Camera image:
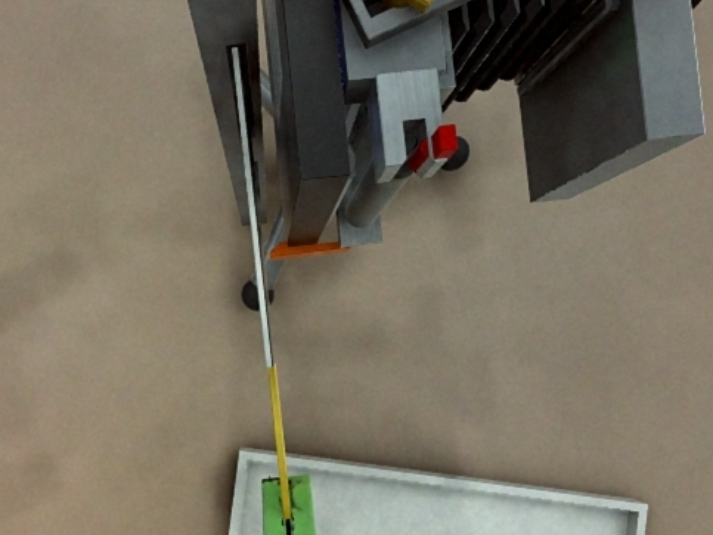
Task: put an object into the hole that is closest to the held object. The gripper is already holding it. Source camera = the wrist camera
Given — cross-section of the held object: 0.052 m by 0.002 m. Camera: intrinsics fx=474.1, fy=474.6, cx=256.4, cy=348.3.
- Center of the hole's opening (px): (243, 99)
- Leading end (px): (243, 98)
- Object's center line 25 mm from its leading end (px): (251, 173)
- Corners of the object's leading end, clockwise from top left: (231, 47), (239, 46), (251, 135), (246, 135)
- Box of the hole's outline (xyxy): [225, 42, 255, 139]
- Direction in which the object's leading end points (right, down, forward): [-0.11, -0.99, 0.02]
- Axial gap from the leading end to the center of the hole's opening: 1 mm
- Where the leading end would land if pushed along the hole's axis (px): (242, 96)
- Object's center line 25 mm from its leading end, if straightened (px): (250, 173)
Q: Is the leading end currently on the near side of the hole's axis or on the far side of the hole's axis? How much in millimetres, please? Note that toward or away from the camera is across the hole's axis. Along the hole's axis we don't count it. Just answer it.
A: 2 mm to the near side
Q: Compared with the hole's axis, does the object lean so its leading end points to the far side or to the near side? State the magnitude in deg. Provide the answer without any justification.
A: 0°
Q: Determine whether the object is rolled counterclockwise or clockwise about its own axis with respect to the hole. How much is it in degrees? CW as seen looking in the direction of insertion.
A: 1° counterclockwise
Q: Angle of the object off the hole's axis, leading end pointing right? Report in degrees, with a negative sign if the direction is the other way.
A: 0
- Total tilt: 0°
